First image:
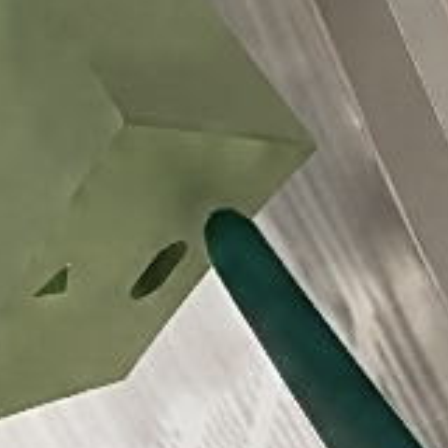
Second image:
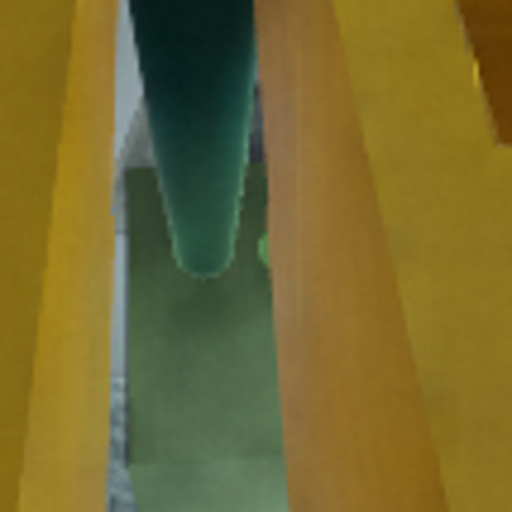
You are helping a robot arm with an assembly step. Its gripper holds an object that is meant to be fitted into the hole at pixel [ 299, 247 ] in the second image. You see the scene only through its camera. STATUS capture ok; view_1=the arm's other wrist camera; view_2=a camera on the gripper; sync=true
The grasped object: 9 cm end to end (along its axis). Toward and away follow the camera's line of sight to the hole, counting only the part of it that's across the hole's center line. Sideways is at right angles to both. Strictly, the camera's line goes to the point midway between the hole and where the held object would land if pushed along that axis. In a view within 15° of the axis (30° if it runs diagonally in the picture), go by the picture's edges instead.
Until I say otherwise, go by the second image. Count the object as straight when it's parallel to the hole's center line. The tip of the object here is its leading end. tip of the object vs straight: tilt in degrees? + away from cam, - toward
+5°
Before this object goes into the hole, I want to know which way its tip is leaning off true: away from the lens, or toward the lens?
Away from the lens
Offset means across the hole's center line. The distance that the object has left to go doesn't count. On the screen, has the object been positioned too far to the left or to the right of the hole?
It has been positioned too far to the left.
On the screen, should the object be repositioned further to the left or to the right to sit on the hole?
It should be repositioned further to the right.
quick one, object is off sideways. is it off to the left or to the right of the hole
to the left
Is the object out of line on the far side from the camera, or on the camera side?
On the camera side, 2.4 mm.
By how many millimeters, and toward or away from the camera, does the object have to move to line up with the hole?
2.4 mm away from the camera.
